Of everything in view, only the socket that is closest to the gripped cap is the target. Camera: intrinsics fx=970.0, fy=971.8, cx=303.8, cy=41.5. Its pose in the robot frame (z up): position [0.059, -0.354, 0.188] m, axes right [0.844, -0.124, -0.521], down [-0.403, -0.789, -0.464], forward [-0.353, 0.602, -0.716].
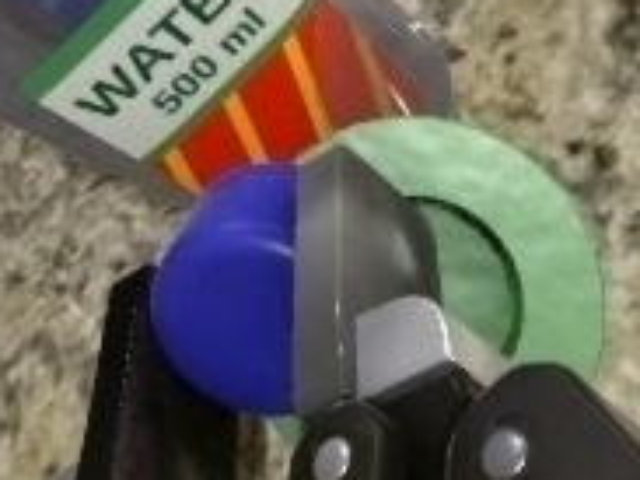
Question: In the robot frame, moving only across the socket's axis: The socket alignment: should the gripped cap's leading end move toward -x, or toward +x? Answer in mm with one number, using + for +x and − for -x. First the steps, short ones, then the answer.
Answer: Move to the right ≈ 18.7 mm, along [0.88, -0.17, -0.45]
Move toward the bottom of the picture ≈ 8.4 mm, along [-0.37, -0.84, -0.39]
x: 18.7 × 0.88 + 8.4 × -0.37 = 13.3 mm
Answer: 13.3
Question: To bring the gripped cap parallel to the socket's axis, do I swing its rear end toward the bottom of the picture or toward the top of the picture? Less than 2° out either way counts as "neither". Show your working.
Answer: Leading end at (287, 255)
10 mm back along its center line: (269, 295)
If it were straight, that would be at (279, 264)
The difference has a component of 32.9 px toward the bottom of the picture
At about 7.46 px/mm, that's 32.9 / 7.46 = 4.4 mm
Its rear end leans asin(4.4 / 10) = 26° that way, so its leading end points toward the top of the picture
Answer: up
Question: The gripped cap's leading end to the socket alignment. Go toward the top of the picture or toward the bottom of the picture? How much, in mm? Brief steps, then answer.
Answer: Leading end at (287, 255), socket at (414, 304)
Gap along the axis ≈ 9.5 mm
Pushed straight in, it lands at (293, 247)
Its miss has a component of 55.0 px toward the top of the picture
Scale that way ≈ 6.58 px/mm
Offset = 55.0 / 6.58 = 8.4 mm
Answer: down, 8.4 mm
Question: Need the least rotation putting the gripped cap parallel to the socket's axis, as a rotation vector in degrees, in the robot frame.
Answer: [-20, 12, 15]
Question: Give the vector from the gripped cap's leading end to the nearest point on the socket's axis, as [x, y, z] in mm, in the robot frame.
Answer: [13.3, -10.3, -11.7]
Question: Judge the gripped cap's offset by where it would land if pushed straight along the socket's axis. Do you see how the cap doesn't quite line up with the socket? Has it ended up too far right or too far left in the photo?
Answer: It's ended up too far left.
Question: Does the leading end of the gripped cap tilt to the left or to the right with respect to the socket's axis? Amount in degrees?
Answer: right, 9°
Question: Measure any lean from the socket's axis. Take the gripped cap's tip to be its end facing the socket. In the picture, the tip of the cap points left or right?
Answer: right
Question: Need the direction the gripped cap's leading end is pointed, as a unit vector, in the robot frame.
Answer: [0.02, 0.80, -0.60]
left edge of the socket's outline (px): (307, 302)
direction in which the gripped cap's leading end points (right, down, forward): [0.23, -0.36, 0.91]
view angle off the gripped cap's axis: 36°
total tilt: 28°
